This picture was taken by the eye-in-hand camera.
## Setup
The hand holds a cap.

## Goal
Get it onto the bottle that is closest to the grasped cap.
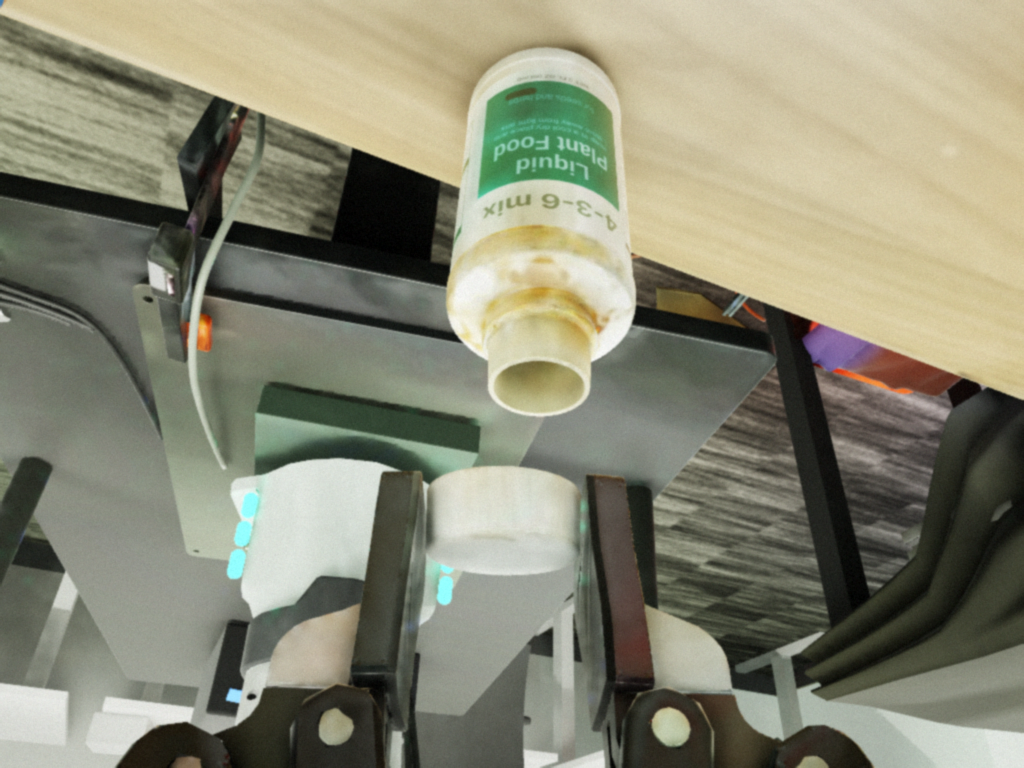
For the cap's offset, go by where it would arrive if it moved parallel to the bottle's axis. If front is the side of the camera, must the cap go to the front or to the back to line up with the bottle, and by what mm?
To the back, 9.6 mm.

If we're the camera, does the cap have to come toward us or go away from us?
away from us

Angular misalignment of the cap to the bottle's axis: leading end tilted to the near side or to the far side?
Near side

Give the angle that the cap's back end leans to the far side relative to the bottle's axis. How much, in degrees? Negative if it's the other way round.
8

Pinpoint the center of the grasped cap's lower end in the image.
x=503, y=493

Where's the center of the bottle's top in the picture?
x=538, y=389

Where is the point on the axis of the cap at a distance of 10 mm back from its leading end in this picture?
x=502, y=548

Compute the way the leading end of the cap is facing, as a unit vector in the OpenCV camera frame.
[0.02, -0.88, 0.47]

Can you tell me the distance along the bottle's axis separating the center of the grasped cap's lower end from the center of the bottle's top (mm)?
29.5

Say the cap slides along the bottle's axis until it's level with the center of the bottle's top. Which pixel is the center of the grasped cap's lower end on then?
x=509, y=360
